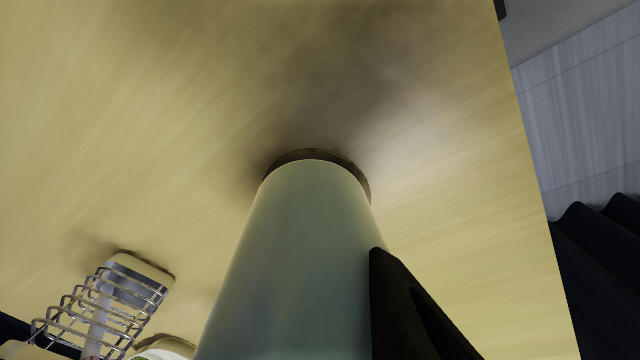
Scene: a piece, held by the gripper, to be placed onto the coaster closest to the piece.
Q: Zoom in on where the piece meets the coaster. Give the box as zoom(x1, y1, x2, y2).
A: zoom(130, 50, 440, 360)
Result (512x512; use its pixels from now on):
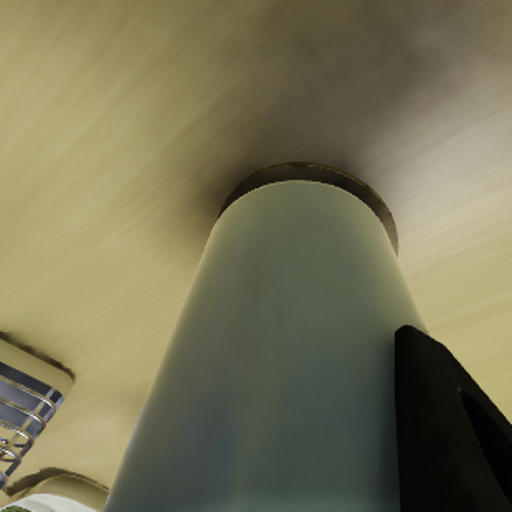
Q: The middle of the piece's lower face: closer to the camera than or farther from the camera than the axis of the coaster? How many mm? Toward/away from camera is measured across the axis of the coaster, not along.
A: closer, 5.1 mm
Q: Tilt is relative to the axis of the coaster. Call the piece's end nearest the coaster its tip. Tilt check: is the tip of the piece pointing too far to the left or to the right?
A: left
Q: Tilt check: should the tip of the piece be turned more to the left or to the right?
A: right
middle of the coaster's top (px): [305, 250]
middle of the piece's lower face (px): [299, 258]
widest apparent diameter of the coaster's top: 185 px
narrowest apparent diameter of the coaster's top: 148 px
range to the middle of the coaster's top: 16.9 cm
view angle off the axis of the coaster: 38 degrees
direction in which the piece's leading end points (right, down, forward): [-0.04, -0.52, 0.85]
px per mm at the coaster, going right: 2.1
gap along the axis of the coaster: 13.1 mm
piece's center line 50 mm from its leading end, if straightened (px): [277, 354]
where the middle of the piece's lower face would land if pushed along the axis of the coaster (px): [303, 241]
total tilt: 9 degrees
